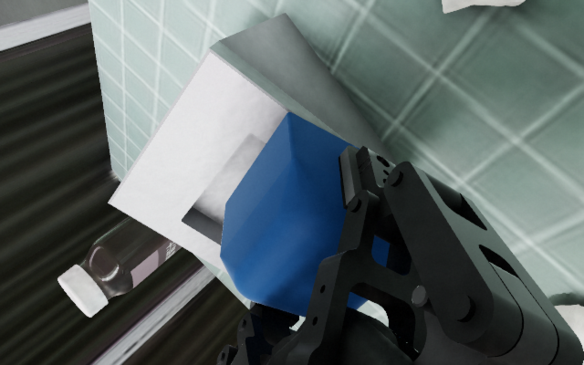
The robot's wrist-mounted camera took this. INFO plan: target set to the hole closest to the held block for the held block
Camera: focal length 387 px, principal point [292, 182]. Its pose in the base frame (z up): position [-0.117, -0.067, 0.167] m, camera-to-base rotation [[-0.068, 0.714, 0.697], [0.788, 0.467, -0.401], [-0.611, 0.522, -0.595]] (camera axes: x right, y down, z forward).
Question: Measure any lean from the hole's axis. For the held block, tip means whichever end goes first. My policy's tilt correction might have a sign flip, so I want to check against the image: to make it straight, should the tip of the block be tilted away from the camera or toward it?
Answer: The tip should be tilted away from the camera.
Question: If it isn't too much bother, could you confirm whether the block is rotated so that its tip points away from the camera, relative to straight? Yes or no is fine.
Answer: No
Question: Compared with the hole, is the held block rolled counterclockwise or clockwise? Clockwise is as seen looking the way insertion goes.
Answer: Counterclockwise
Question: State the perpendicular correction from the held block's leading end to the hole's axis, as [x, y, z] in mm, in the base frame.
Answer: [23.1, -14.3, 18.2]
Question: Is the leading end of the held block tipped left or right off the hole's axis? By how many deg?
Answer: Left, 6 degrees
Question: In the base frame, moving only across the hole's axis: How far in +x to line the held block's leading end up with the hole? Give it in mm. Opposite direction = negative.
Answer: 23.1
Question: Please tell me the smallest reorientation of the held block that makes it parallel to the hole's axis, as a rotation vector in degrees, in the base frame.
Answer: [6, -8, 7]
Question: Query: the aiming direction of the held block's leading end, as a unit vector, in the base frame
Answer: [0.10, -0.65, -0.75]
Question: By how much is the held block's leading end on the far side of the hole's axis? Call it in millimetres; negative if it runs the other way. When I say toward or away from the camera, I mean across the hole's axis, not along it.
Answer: -24.0
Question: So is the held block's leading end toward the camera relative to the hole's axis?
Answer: Yes
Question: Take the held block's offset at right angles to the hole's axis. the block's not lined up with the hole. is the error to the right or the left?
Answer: to the right
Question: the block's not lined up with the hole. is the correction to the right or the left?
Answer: to the left
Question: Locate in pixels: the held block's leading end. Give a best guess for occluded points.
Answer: [308, 187]
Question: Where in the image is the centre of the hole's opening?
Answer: [264, 213]
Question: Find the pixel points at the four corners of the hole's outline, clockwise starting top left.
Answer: [249, 132], [351, 205], [276, 279], [180, 220]
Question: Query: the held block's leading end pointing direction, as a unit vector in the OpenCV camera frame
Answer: [-0.06, -0.63, 0.78]
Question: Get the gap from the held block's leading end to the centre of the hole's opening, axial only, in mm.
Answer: 9.1 mm
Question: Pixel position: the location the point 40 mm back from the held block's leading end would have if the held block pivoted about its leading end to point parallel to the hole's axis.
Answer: [309, 232]
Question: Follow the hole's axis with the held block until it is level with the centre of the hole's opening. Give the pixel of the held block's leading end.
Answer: [308, 178]
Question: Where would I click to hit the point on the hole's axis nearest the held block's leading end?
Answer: [263, 222]
